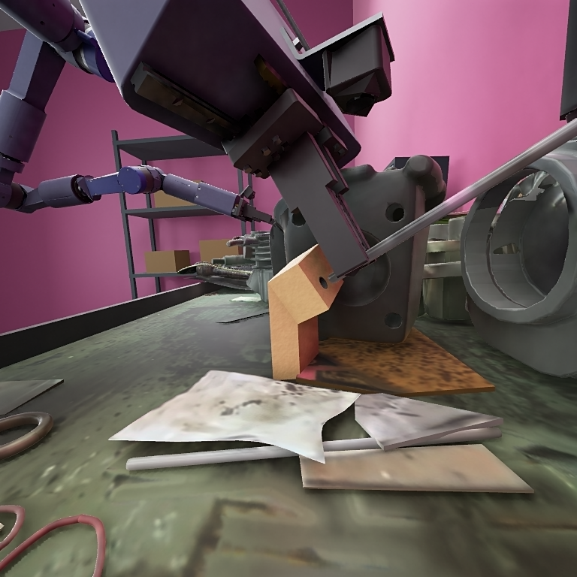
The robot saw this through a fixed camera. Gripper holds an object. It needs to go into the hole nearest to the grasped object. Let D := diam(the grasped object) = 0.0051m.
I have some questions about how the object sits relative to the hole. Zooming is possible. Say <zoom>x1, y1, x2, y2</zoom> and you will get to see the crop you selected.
<zoom>270, 230, 370, 330</zoom>
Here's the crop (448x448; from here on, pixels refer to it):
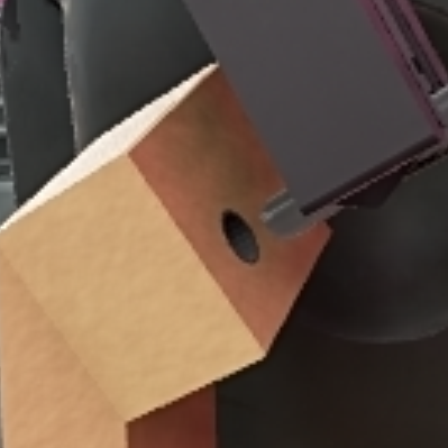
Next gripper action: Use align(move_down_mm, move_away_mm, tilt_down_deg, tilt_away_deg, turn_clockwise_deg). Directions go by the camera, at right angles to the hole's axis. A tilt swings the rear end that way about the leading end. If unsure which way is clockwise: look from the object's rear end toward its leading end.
align(-0.4, 0.3, 3, 0, 0)
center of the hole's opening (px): x=240, y=236
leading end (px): x=273, y=223
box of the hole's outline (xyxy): [223, 213, 256, 260]
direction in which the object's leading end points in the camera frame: [-0.70, 0.47, 0.53]
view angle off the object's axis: 66°
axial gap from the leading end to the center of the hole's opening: 4.5 mm
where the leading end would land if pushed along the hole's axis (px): x=240, y=240
